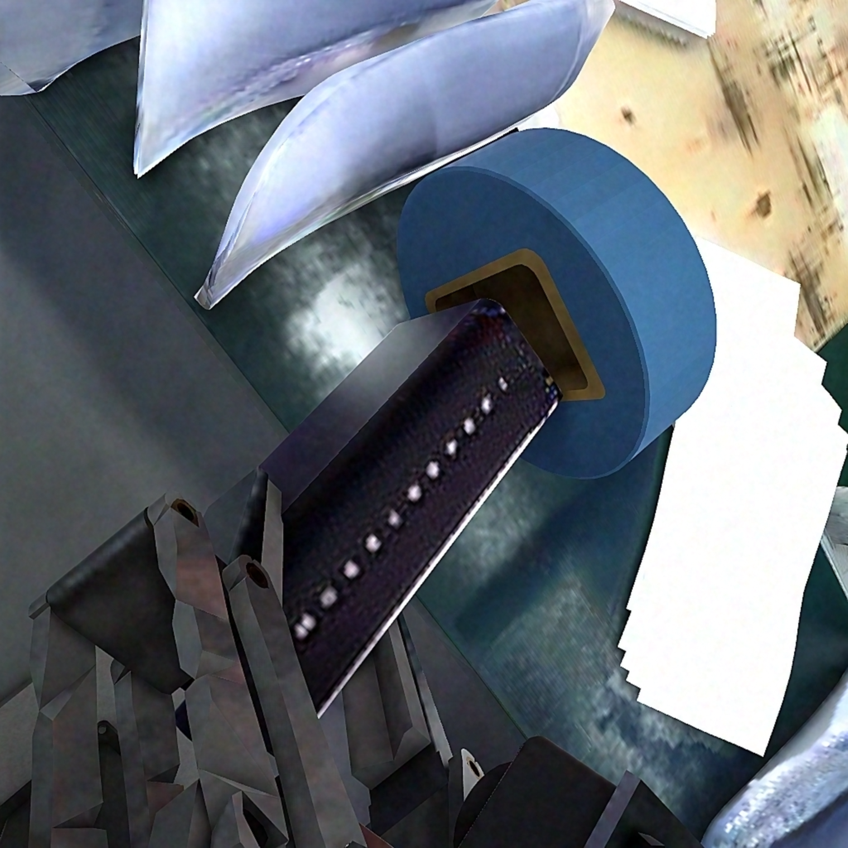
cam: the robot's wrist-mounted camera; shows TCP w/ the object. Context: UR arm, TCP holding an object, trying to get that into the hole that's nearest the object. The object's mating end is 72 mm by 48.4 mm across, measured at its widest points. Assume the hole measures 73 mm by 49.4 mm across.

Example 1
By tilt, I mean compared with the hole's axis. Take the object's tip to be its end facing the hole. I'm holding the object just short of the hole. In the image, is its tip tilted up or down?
Up
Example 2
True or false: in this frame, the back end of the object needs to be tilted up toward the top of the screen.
True
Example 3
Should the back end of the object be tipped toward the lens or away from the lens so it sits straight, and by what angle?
Away from the lens, 2°
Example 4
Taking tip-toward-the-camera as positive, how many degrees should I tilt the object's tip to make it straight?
2 degrees
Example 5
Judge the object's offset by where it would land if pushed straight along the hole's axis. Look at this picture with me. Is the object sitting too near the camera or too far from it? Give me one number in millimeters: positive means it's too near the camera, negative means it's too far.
-10.1 mm
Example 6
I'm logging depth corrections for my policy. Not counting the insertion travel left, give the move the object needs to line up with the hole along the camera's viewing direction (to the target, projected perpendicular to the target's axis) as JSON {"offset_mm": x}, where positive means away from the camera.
{"offset_mm": -10.1}
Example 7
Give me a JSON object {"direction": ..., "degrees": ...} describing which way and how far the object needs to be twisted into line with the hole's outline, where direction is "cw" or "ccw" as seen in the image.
{"direction": "ccw", "degrees": 4}
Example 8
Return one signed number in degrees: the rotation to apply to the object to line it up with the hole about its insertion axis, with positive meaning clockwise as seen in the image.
-4
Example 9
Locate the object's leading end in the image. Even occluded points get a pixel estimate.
[474, 355]
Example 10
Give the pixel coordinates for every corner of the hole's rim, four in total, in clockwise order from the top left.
[430, 301], [528, 259], [591, 388], [482, 397]
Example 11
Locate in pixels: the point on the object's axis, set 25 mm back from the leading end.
[437, 398]
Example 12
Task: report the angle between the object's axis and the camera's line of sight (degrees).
60
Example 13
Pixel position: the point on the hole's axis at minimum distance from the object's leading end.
[485, 350]
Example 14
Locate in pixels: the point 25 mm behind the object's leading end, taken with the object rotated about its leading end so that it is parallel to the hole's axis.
[427, 387]
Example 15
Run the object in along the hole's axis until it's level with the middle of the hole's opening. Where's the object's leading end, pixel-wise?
[489, 345]
